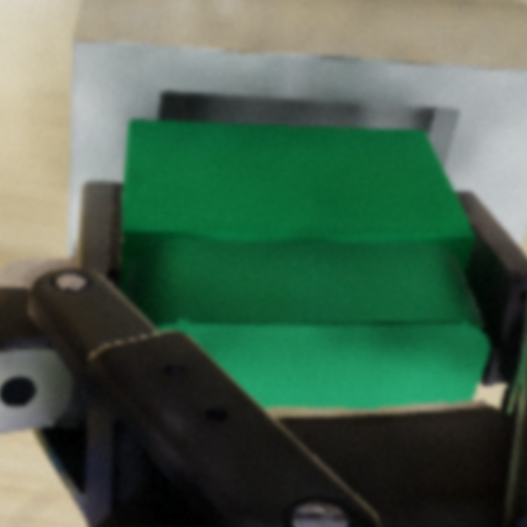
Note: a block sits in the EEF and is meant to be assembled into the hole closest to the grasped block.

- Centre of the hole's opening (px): [303, 166]
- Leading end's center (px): [272, 187]
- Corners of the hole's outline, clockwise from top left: [160, 90], [461, 108], [425, 229], [149, 218]
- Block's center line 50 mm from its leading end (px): [302, 351]
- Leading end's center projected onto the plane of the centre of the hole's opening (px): [269, 168]
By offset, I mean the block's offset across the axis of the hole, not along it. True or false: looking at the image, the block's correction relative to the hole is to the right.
True
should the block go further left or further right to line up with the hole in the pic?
further right
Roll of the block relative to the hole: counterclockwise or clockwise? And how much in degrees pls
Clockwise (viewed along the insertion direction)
Counterclockwise, 1 degree
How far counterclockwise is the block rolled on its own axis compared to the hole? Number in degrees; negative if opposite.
1
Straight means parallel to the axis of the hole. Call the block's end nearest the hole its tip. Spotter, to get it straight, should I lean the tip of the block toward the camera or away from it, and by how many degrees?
Toward the camera, 3°
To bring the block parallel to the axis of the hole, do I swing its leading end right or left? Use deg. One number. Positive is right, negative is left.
1
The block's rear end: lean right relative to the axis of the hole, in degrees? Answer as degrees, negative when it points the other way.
1
